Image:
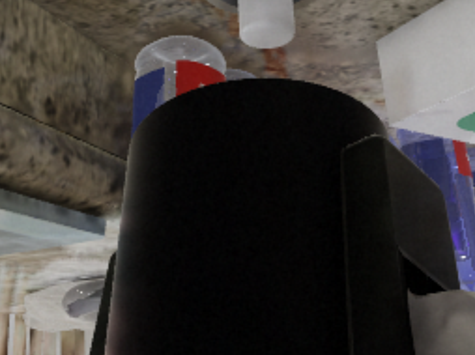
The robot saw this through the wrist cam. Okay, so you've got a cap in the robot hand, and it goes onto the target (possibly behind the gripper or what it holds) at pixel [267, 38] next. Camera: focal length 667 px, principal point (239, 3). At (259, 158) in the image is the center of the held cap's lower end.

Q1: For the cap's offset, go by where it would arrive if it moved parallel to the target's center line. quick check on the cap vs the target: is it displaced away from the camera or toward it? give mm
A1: away from the camera, 2.1 mm

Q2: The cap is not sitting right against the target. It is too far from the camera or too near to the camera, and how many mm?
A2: Too far from the camera, by 2.1 mm.

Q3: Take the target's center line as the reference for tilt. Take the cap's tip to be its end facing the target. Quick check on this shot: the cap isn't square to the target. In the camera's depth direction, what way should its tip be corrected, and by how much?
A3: Toward the camera, 15°

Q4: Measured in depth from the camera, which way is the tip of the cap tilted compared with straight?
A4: Away from the camera

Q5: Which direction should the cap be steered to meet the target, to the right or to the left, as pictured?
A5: It should be steered to the right.

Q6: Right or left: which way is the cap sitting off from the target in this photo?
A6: left

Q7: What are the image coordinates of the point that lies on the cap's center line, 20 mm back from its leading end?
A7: (263, 256)

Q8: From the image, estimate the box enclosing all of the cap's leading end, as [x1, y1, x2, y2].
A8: [128, 76, 390, 220]

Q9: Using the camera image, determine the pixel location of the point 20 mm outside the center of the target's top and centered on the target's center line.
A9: (272, 127)

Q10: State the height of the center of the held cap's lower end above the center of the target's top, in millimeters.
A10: 25.5

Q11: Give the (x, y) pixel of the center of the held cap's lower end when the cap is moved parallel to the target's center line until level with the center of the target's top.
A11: (253, 43)
